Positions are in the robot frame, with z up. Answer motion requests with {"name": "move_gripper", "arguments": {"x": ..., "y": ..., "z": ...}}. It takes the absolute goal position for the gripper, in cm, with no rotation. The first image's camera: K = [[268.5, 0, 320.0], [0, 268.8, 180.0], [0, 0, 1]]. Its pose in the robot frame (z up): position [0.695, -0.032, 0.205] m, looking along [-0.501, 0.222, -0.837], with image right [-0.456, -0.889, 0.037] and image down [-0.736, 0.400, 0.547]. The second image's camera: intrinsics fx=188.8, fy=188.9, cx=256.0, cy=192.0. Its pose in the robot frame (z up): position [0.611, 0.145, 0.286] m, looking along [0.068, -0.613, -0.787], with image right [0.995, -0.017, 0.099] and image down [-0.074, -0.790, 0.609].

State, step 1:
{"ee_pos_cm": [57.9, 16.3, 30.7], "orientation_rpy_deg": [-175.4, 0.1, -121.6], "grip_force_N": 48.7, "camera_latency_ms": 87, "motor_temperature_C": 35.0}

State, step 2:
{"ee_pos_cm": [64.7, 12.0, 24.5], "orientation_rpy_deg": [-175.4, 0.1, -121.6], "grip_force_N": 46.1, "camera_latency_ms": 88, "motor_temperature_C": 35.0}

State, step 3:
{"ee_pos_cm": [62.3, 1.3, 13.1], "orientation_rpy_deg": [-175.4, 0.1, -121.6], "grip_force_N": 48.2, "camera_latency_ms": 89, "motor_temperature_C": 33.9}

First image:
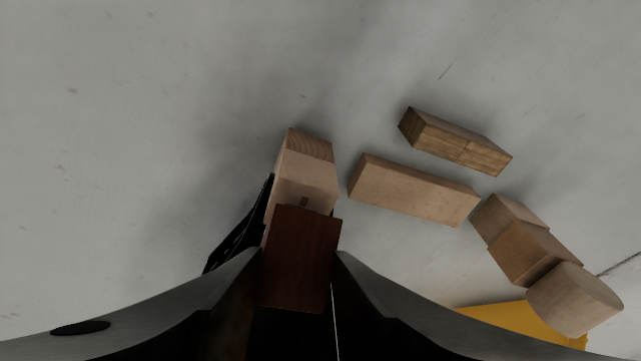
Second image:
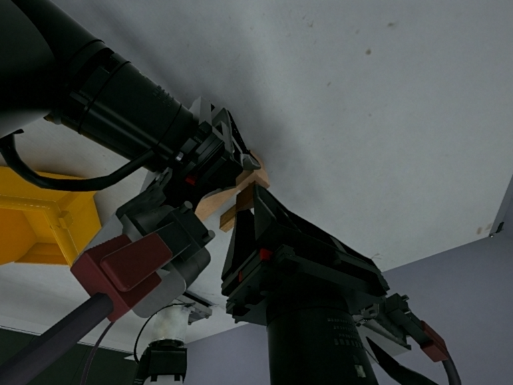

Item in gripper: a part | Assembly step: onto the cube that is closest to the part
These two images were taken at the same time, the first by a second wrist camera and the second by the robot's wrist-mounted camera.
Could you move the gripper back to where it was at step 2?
{"name": "move_gripper", "arguments": {"x": 64.7, "y": 12.0, "z": 24.5}}
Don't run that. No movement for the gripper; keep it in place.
{"name": "move_gripper", "arguments": {"x": 62.3, "y": 1.3, "z": 13.1}}
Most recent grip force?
48.2 N
